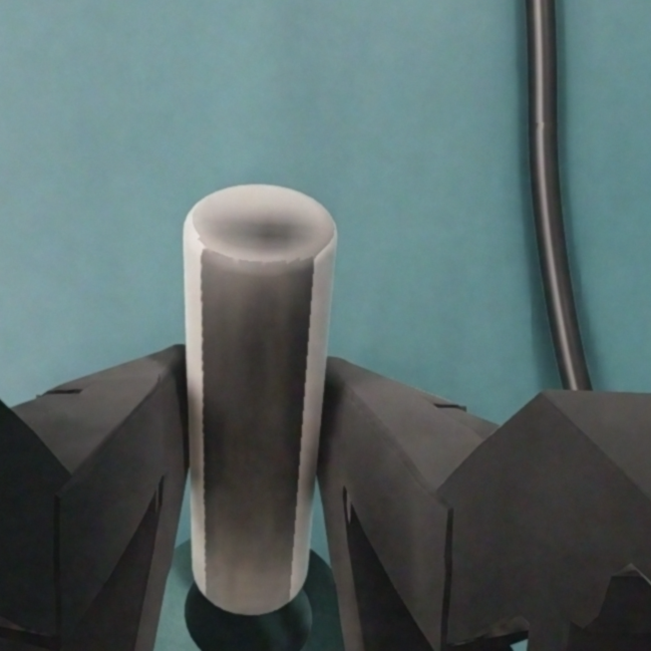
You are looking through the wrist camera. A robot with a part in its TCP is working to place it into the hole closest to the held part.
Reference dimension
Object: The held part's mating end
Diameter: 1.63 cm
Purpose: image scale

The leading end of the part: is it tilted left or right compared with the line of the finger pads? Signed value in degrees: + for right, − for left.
0

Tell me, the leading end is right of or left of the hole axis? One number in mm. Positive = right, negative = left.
-1.0

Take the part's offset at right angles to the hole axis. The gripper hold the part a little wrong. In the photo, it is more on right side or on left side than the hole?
Left side

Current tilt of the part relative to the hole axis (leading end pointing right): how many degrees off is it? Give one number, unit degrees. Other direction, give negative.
6

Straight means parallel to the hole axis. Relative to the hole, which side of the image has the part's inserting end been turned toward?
Right

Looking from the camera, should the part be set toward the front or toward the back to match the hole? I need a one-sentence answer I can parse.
It should be set toward the front.

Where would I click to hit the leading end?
[250, 570]

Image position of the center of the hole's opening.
[248, 611]

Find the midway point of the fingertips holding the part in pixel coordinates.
[255, 419]

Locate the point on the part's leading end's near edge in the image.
[239, 620]

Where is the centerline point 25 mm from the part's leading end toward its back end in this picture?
[255, 445]

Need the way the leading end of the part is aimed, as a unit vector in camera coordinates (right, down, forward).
[-0.06, 0.82, 0.58]

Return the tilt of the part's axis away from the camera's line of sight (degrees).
36

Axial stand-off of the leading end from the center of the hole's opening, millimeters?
2.9 mm

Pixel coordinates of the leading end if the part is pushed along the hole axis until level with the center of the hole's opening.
[247, 583]

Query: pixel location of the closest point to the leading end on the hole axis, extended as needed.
[251, 599]
